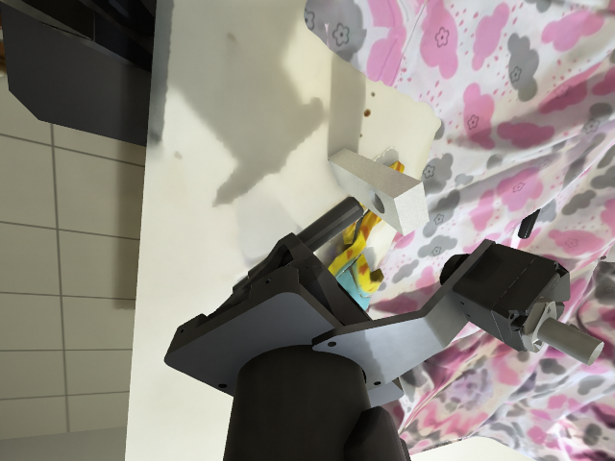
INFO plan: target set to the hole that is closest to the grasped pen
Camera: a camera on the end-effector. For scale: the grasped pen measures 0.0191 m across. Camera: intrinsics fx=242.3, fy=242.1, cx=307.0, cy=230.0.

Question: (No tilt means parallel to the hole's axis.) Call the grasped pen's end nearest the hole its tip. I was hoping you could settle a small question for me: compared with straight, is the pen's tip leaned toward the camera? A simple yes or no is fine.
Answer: Yes

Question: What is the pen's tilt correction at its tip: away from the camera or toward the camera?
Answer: The tip needs 8° away from the camera.

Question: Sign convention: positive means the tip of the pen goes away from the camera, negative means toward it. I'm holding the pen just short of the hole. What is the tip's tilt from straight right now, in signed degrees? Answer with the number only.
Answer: -8

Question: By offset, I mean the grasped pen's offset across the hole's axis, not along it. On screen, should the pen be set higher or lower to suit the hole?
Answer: lower

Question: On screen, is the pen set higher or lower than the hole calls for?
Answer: higher

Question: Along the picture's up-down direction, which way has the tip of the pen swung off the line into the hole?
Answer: Upward
